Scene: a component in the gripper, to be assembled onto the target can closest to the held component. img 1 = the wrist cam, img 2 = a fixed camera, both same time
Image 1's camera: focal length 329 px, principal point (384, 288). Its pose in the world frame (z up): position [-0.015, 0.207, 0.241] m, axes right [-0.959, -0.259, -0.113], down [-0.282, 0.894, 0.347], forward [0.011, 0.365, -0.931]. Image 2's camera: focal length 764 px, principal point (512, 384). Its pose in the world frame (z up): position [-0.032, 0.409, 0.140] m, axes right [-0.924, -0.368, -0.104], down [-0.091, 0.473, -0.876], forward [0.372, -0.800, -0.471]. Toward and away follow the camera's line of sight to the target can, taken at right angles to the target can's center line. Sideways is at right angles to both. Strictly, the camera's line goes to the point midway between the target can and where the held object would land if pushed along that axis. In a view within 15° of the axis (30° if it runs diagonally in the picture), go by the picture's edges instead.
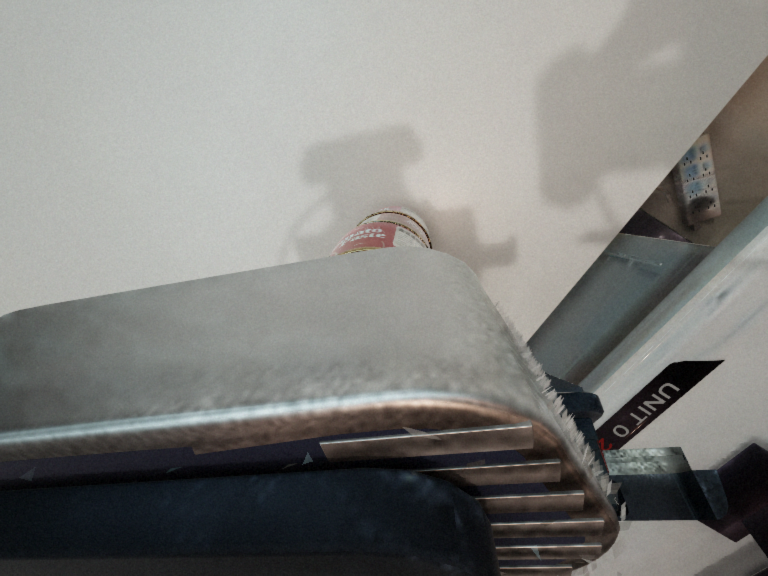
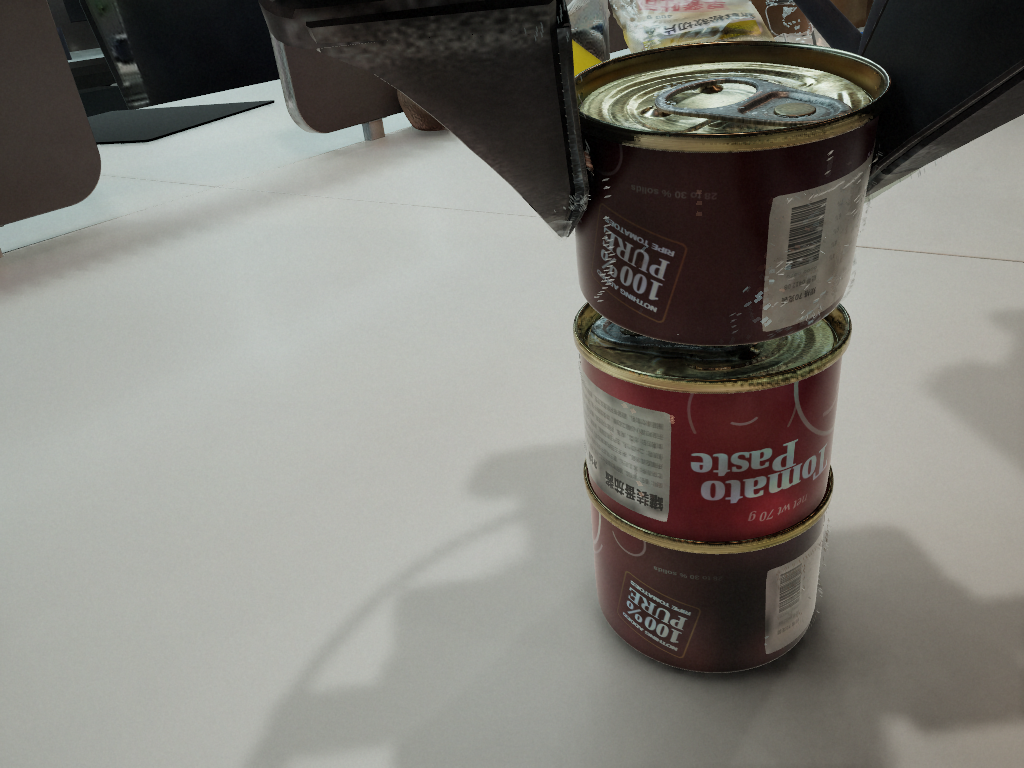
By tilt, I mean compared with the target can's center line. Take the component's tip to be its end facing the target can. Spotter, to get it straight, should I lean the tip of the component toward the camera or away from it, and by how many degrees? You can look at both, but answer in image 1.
Away from the camera, 7°
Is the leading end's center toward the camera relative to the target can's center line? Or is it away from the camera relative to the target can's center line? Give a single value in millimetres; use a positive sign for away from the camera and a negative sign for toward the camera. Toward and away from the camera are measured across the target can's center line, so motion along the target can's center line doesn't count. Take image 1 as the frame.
-3.0
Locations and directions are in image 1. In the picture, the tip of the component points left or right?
left
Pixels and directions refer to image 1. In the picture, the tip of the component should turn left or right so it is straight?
right
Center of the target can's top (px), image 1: (382, 272)
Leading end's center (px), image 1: (382, 270)
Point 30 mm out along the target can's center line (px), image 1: (374, 292)
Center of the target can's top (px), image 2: (706, 316)
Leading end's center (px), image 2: (710, 280)
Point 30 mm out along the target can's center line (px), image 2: (709, 167)
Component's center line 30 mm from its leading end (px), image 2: (719, 132)
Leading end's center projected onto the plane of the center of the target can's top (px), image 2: (709, 310)
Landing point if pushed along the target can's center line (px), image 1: (384, 266)
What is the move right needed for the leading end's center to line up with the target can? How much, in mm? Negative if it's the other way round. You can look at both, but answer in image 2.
-0.6
